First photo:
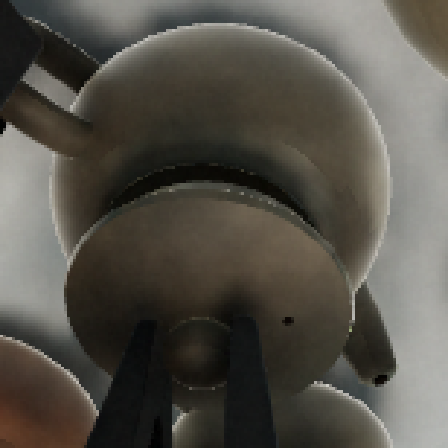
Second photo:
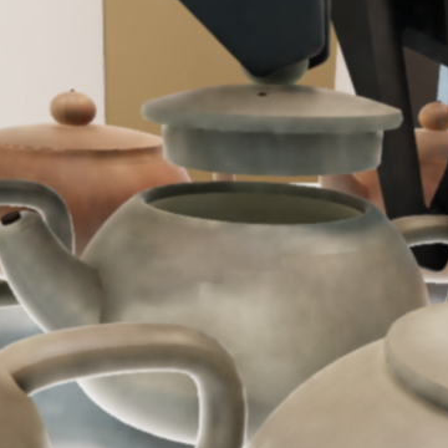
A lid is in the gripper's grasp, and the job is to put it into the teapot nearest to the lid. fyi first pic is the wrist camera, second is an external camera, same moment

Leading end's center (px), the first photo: (211, 278)
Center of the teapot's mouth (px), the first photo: (208, 264)
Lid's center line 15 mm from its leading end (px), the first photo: (204, 335)
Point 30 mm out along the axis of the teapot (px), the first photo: (192, 374)
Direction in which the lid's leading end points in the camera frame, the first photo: [0.04, -0.68, 0.73]
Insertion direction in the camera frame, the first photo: [0.04, -0.66, 0.75]
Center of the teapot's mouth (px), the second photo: (257, 201)
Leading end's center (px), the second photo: (272, 161)
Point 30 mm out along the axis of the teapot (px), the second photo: (261, 51)
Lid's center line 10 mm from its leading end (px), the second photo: (273, 110)
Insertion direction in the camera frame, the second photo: [-0.06, 0.95, 0.31]
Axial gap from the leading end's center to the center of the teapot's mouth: 8.9 mm
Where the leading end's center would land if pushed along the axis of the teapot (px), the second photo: (271, 204)
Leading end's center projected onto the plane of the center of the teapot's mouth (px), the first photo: (215, 249)

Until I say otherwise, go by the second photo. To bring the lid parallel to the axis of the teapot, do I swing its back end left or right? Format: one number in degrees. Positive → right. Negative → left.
1.4

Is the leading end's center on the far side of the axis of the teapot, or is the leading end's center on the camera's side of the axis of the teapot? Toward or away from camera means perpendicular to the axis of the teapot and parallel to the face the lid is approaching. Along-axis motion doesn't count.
Camera's side

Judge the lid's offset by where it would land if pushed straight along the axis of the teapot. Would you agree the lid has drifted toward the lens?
Yes

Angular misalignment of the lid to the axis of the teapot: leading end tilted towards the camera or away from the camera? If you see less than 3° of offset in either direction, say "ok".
ok
